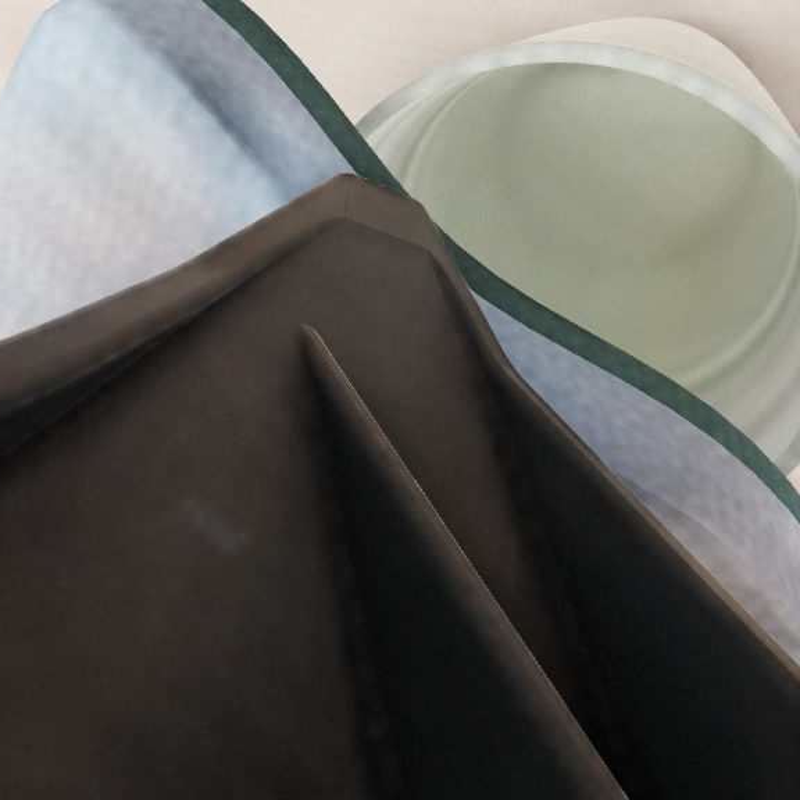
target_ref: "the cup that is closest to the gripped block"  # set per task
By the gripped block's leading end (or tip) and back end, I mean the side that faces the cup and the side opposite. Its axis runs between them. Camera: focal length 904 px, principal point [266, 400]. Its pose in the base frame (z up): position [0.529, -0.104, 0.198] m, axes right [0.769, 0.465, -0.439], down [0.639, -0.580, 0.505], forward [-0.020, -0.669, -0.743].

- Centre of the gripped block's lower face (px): [365, 392]
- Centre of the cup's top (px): [537, 331]
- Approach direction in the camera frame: [0.44, -0.51, 0.74]
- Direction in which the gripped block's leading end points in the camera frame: [0.41, -0.53, 0.74]
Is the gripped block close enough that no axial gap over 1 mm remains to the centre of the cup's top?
No
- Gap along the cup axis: 10.4 mm
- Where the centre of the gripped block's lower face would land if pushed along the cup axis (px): [389, 359]
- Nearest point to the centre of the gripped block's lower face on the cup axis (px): [520, 367]
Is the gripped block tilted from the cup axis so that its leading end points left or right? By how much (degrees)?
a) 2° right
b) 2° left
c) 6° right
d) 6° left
b
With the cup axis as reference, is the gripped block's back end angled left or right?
Right
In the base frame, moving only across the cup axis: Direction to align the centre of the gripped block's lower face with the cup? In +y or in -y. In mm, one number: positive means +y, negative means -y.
+19.7
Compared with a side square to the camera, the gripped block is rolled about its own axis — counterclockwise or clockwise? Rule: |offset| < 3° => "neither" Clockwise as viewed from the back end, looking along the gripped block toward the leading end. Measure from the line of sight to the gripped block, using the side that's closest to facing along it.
Clockwise
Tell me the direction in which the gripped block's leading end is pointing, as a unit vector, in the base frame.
[-0.04, 0.01, -1.00]
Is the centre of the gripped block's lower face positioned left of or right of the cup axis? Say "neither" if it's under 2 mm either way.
Left
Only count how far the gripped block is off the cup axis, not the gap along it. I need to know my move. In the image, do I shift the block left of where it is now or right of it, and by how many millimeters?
Right of it, 16.3 mm
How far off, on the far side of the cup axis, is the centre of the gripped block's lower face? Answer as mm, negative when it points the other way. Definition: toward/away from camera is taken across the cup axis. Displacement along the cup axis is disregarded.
+16.9
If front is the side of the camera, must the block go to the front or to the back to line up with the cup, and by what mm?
To the front, 16.9 mm.
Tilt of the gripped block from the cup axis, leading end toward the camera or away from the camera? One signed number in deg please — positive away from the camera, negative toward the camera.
-1
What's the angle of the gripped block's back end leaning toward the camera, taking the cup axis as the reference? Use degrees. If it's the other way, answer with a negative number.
-1
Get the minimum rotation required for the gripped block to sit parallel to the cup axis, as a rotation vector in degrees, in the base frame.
[0, -2, 0]
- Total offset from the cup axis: 23.5 mm
